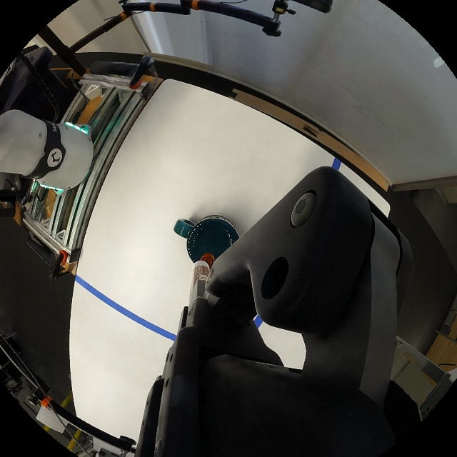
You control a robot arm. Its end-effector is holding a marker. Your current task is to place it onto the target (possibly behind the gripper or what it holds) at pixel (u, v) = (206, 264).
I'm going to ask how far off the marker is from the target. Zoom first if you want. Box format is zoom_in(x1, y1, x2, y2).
zoom_in(150, 230, 250, 330)
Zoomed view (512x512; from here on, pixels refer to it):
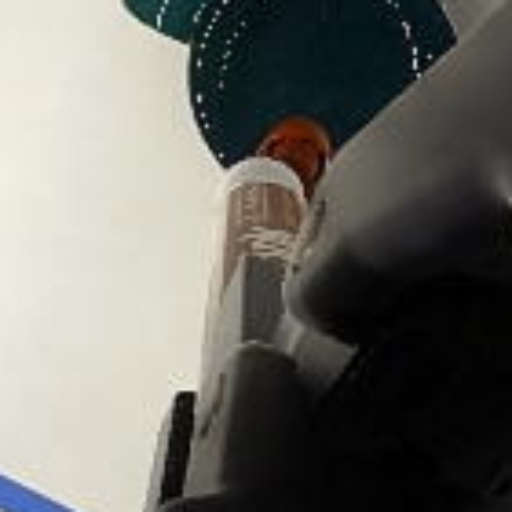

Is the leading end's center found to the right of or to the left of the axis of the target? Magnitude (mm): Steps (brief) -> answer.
Leading end at (260, 199), target at (290, 179)
Gap along the axis ≈ 9.9 mm
Pushed straight on, it lands at (264, 186)
Its miss has a component of 22.9 px to the left
Scale that way ≈ 4.66 px/mm
Offset = 22.9 / 4.66 = 4.9 mm
=> Left, 4.9 mm

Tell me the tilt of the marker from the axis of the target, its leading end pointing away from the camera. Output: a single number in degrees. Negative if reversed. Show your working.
If it were straight, the marker would be seen about 18° from end-on
It's seen about 16° from end-on
Its tail end leans 18 - 16 = 2° nearer to the camera, so its leading end points further from the camera
=> 2

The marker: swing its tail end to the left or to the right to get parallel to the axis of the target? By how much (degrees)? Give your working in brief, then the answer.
Leading end at (260, 199)
30 mm back along its center line: (261, 247)
If it were straight, that would be at (244, 248)
The difference has a component of 16.7 px to the right
At about 5.72 px/mm, that's 16.7 / 5.72 = 2.9 mm
Its tail end leans asin(2.9 / 30) = 6° that way, so its leading end points to the left
=> Left, 6°

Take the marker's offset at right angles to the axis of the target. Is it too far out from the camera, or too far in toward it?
Too far out from the camera, 3.1 mm.

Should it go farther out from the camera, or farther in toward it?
Farther in toward the camera, 3.1 mm.

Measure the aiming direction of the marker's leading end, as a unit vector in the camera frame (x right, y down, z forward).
[-0.15, -0.07, 0.99]

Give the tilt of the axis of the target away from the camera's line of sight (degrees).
16°

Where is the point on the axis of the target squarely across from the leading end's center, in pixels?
(287, 192)
